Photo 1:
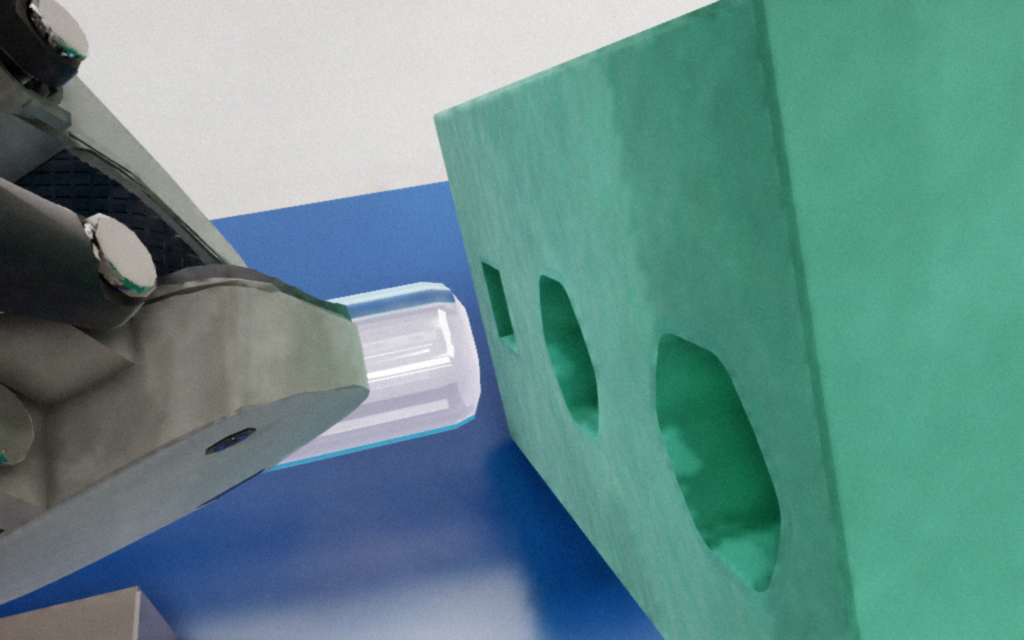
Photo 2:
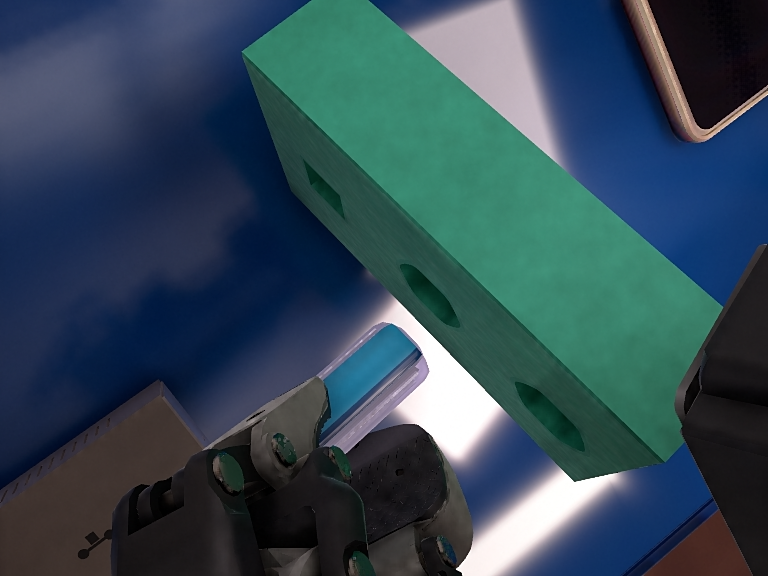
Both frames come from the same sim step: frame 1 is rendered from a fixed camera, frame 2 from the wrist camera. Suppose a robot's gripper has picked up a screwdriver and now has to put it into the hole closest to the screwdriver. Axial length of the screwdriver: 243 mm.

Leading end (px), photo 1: [470, 347]
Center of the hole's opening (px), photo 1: [567, 355]
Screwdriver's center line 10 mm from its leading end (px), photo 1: [405, 361]
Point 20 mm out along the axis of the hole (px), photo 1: [453, 388]
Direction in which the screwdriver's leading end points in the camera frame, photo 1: [0.96, -0.20, 0.21]
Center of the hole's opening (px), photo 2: [429, 295]
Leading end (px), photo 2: [410, 342]
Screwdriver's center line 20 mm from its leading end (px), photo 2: [361, 386]
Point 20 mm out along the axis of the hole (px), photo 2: [384, 336]
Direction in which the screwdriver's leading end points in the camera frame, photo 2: [0.73, -0.63, 0.27]
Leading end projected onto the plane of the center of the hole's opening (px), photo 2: [449, 307]
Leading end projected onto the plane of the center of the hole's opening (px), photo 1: [573, 318]

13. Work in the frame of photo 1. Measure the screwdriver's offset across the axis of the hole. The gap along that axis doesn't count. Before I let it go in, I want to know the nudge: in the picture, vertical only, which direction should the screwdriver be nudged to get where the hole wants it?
Down

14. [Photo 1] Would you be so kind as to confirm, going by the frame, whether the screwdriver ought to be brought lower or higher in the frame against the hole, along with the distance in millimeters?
Lower, 5.5 mm

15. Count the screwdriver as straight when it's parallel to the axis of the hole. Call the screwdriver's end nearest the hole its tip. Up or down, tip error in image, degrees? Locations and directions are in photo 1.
Down 4°

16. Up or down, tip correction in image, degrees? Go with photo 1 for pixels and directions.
Up 4°

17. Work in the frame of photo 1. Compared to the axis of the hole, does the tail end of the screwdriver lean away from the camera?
No

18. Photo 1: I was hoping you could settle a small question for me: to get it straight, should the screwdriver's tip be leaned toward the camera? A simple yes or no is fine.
Yes

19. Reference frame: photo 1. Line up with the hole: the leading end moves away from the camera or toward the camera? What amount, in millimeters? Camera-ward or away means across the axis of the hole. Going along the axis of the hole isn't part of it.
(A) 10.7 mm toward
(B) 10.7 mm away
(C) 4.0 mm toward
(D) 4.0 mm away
B

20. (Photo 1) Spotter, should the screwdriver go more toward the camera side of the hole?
No

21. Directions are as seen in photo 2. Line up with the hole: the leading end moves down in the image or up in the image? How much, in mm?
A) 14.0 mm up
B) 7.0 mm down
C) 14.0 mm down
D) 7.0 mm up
D

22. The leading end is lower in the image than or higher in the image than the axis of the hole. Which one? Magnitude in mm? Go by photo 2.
Lower, 7.0 mm
